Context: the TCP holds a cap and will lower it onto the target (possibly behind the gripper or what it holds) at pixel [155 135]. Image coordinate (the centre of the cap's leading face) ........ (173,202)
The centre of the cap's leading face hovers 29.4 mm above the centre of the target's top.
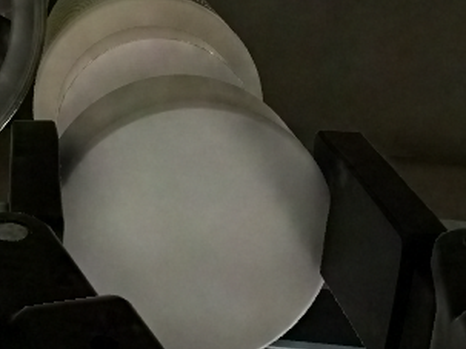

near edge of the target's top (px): (125,40)
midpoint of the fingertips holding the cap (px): (177,173)
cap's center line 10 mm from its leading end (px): (183,227)
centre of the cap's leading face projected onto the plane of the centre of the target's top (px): (158,152)
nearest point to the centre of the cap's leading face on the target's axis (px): (170,182)

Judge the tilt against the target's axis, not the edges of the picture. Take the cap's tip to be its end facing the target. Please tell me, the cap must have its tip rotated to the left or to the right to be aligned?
To the right.

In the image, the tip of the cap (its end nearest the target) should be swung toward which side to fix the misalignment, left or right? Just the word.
right

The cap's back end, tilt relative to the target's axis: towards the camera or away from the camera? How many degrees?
5° away

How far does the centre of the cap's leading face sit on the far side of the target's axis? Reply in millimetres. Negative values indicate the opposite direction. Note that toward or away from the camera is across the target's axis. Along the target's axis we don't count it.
3.6

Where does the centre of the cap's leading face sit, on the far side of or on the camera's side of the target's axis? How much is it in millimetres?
3.6 mm to the far side
